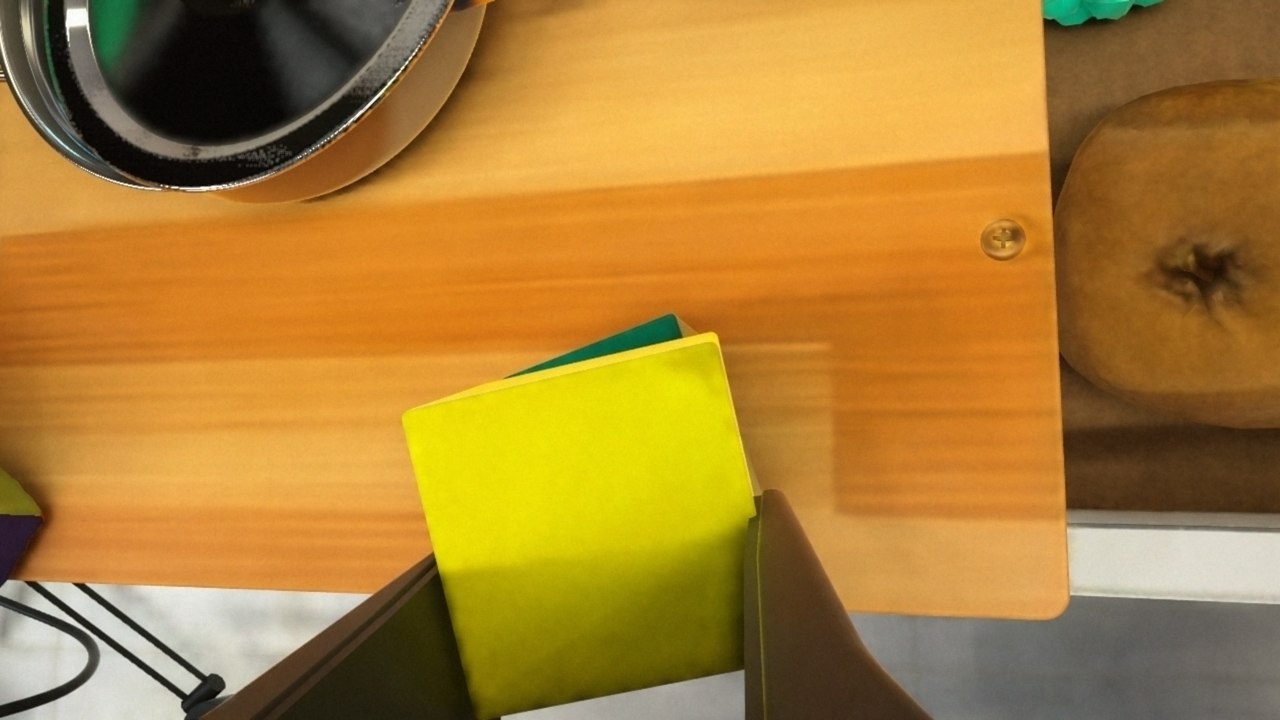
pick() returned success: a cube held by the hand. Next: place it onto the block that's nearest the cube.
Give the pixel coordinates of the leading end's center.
(624, 476)
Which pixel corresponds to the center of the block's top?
(612, 436)
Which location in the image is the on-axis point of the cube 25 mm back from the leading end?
(598, 527)
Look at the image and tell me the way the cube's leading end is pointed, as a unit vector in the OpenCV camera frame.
[0.08, -0.06, 0.99]
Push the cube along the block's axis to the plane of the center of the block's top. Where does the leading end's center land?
(666, 476)
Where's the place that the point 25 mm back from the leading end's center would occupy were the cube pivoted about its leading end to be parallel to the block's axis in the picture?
(551, 475)
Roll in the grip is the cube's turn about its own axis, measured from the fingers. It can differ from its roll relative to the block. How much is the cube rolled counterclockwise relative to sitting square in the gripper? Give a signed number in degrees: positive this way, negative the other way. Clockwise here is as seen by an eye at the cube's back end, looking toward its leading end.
1
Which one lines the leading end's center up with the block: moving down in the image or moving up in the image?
up
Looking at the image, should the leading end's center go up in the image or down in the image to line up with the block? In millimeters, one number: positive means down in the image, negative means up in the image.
-5
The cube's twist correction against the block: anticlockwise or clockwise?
The twist correction is anticlockwise.
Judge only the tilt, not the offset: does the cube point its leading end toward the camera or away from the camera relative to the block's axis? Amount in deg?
away, 11°
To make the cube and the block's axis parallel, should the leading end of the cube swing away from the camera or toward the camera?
toward
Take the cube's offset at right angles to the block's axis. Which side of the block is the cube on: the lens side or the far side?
the lens side
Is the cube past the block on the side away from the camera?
No
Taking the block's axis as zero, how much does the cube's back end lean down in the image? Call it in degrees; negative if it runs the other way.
10
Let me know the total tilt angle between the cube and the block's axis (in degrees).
15°
